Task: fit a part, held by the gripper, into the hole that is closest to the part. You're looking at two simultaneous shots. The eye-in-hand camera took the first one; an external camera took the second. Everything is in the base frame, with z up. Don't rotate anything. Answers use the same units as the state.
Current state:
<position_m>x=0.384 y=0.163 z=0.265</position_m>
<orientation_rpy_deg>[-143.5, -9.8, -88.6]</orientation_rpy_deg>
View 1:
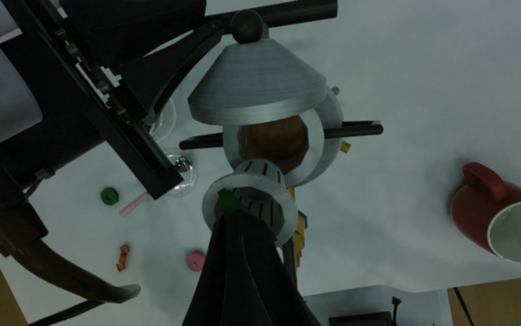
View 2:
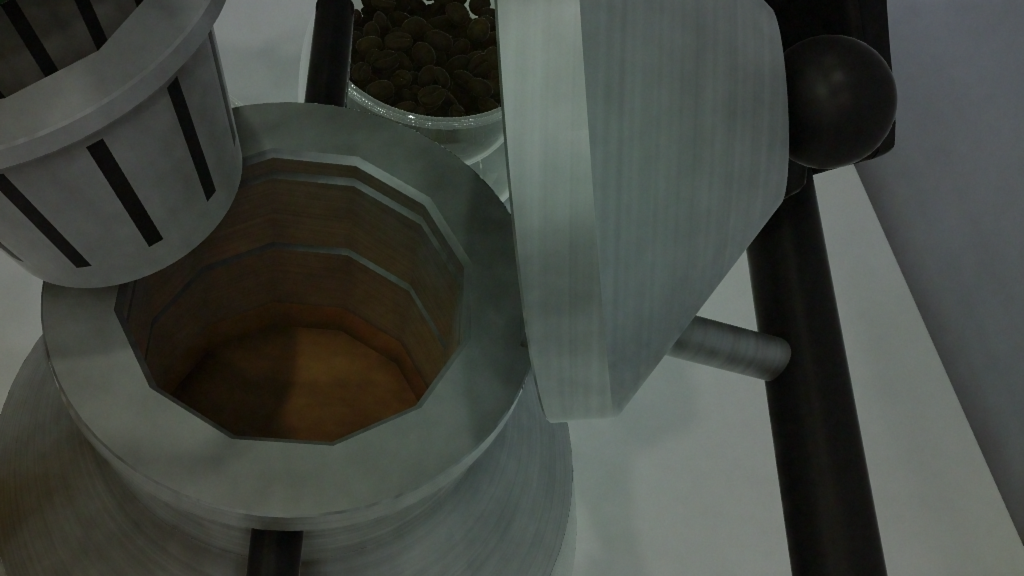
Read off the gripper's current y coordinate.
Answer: 0.163

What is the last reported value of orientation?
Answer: [-143.5, -9.8, -88.6]
